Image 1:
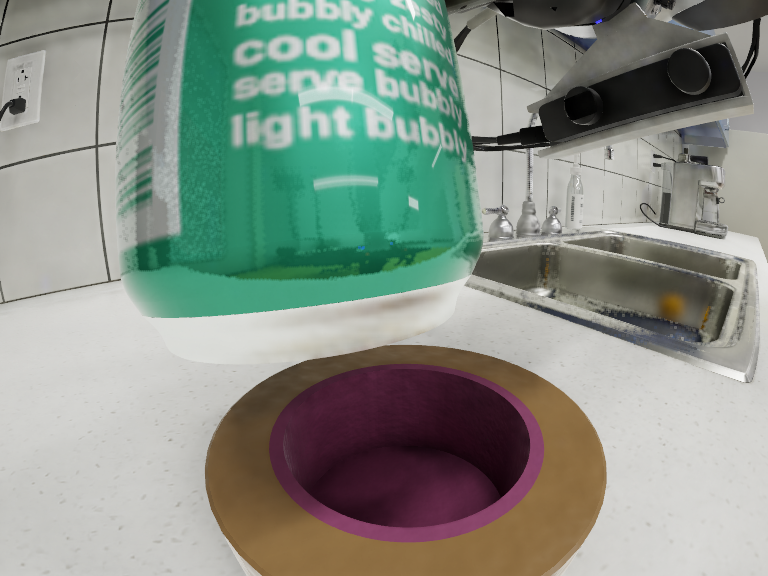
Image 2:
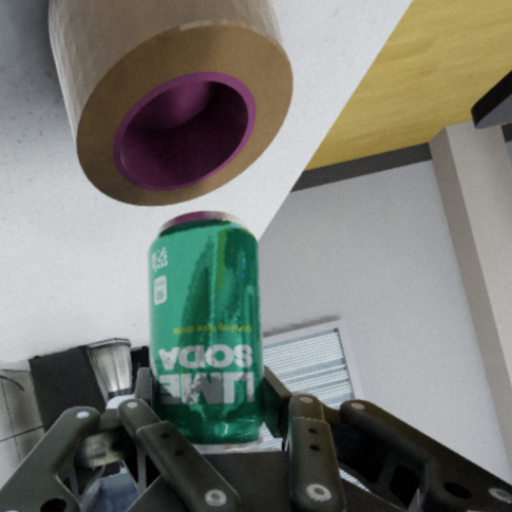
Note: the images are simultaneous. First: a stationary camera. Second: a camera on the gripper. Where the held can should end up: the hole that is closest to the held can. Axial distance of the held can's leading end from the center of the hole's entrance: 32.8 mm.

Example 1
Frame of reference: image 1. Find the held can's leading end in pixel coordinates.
[310, 322]
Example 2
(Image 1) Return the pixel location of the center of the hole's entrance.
[407, 428]
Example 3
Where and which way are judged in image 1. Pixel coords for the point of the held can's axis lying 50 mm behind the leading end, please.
[289, 46]
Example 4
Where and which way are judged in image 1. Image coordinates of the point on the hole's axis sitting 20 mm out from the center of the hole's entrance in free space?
[408, 354]
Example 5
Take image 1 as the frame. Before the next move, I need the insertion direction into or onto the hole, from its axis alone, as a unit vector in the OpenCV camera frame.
[0.01, 0.96, 0.28]
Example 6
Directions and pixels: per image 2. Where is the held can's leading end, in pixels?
[201, 235]
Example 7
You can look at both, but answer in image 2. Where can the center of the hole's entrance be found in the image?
[183, 144]
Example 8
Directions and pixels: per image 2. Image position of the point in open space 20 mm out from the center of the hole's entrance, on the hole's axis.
[194, 186]
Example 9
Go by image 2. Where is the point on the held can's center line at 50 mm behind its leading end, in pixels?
[204, 330]
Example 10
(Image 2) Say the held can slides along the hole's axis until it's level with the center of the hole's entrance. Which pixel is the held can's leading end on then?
[186, 174]
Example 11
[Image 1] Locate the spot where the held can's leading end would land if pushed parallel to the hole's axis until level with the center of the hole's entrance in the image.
[327, 467]
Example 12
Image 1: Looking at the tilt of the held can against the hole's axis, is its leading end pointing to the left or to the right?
right
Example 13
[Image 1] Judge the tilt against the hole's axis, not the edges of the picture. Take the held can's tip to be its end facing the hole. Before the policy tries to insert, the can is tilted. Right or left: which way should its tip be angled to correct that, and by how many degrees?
Left, 4 degrees
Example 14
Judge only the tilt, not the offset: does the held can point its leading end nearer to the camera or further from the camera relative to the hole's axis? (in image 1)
nearer
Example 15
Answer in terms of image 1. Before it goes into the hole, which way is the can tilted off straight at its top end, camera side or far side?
Far side
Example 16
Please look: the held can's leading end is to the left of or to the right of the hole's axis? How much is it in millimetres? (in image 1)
left, 18.0 mm
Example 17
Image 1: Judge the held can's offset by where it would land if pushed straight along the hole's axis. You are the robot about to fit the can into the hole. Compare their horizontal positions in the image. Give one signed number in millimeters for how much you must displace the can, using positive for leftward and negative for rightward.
-18.0 mm
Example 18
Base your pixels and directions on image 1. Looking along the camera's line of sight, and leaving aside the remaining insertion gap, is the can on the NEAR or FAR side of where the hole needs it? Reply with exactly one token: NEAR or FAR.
NEAR
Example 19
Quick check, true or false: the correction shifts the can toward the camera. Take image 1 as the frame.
False
